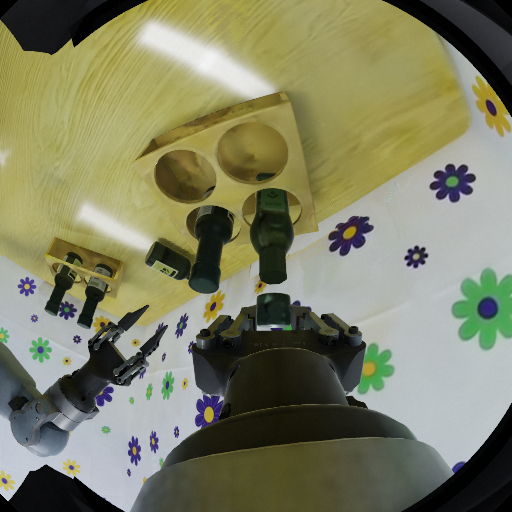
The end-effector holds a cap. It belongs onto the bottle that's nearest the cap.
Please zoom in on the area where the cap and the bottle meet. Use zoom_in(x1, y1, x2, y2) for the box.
zoom_in(210, 250, 310, 350)
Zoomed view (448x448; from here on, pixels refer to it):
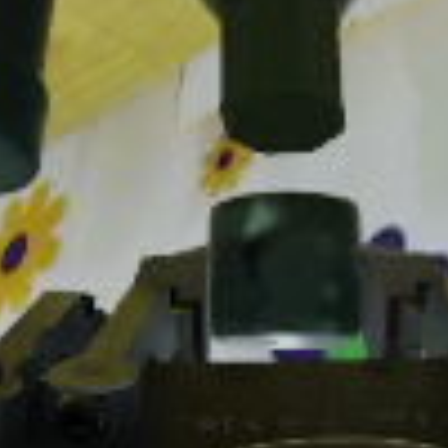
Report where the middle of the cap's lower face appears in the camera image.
[284, 205]
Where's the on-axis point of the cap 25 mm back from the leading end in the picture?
[285, 324]
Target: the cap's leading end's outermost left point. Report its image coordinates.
[210, 207]
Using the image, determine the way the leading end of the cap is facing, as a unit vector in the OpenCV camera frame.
[0.01, -0.92, 0.40]
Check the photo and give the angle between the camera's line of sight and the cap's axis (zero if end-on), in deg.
76 degrees
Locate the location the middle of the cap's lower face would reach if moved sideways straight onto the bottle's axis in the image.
[285, 167]
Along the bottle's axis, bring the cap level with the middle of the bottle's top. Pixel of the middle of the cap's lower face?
[283, 161]
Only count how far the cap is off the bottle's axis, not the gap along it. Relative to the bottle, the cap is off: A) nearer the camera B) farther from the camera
B
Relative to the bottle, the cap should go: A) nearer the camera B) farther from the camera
A
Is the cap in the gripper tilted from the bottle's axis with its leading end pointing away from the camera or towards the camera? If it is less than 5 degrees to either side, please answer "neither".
towards
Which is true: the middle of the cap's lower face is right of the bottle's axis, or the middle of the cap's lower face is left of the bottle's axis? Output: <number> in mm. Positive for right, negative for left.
-0.3
